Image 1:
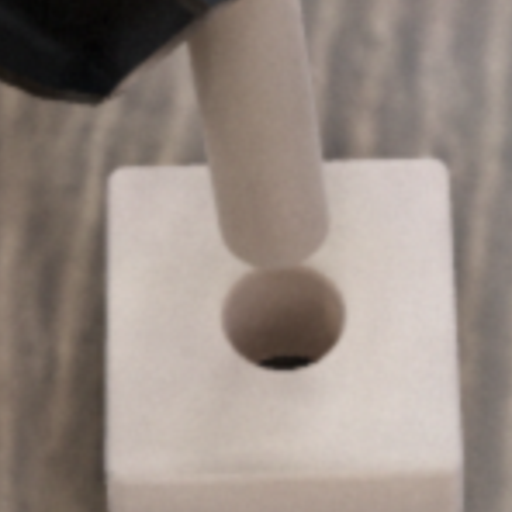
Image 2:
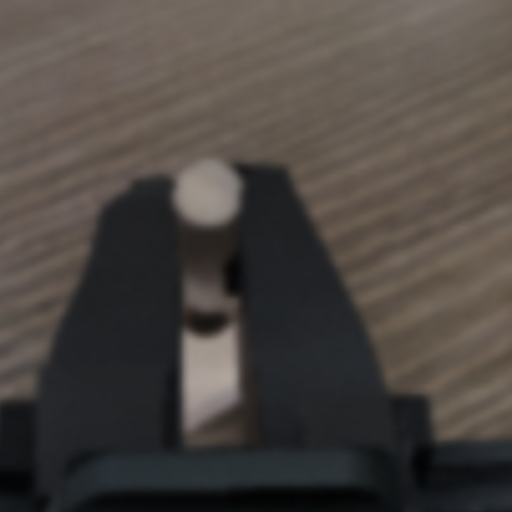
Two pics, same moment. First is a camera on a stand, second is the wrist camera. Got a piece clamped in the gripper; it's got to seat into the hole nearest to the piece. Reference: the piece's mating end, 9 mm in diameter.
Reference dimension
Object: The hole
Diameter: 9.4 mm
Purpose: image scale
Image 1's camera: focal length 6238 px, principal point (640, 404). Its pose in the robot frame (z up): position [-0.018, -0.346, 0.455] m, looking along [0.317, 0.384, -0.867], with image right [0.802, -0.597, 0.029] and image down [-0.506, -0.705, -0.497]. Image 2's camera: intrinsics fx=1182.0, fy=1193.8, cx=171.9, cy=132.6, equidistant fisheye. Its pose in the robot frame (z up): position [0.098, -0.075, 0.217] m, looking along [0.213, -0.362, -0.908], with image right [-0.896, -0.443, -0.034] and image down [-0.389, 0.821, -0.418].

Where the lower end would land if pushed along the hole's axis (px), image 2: (209, 310)
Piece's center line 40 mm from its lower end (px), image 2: (206, 212)
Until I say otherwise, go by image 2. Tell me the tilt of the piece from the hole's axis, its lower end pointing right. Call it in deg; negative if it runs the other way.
0
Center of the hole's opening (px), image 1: (283, 314)
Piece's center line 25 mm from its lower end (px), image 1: (251, 44)
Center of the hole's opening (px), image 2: (206, 309)
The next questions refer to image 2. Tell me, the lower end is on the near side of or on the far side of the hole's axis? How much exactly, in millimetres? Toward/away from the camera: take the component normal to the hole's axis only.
Near side, 0.2 mm
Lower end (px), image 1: (274, 223)
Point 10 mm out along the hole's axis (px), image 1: (281, 250)
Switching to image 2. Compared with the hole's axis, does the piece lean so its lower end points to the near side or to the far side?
Far side
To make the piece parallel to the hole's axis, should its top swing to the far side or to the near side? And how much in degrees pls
Far side, 3°
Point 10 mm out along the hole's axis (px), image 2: (206, 292)
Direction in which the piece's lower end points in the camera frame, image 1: [0.02, 0.52, 0.85]
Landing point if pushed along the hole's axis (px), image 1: (278, 316)
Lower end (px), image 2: (208, 285)
